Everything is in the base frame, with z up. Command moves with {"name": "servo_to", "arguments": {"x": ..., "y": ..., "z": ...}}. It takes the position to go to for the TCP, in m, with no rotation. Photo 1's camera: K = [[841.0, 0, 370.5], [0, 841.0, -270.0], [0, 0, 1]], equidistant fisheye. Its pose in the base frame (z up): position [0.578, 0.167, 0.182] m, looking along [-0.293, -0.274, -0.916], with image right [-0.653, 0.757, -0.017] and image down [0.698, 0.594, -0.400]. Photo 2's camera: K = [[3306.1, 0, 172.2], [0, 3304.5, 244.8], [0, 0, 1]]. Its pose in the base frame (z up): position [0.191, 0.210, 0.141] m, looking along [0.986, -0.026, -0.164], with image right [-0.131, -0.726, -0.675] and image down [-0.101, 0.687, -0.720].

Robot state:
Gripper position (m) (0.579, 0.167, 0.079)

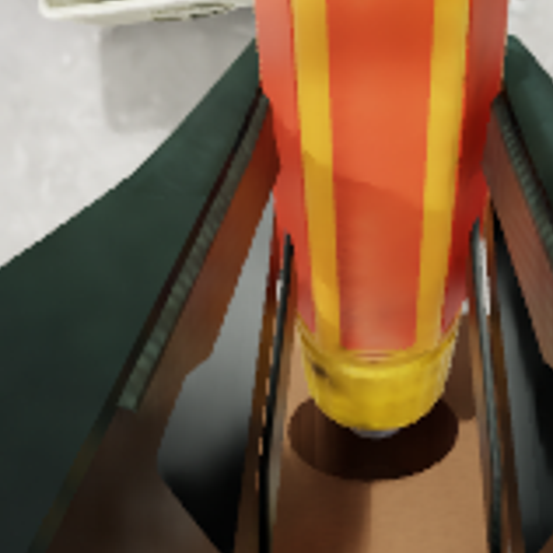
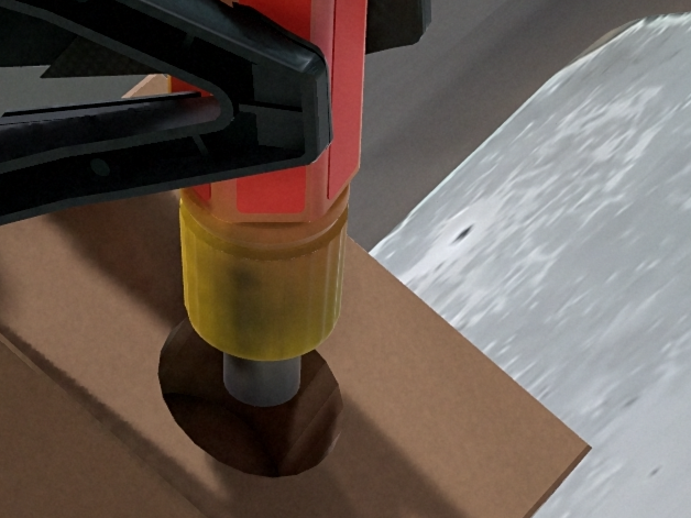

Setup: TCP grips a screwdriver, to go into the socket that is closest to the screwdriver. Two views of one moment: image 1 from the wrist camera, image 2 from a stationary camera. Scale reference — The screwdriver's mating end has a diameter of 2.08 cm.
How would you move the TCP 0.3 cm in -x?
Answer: {"name": "servo_to", "arguments": {"x": 0.576, "y": 0.167, "z": 0.079}}
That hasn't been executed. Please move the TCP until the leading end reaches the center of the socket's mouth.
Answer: {"name": "servo_to", "arguments": {"x": 0.581, "y": 0.169, "z": 0.079}}
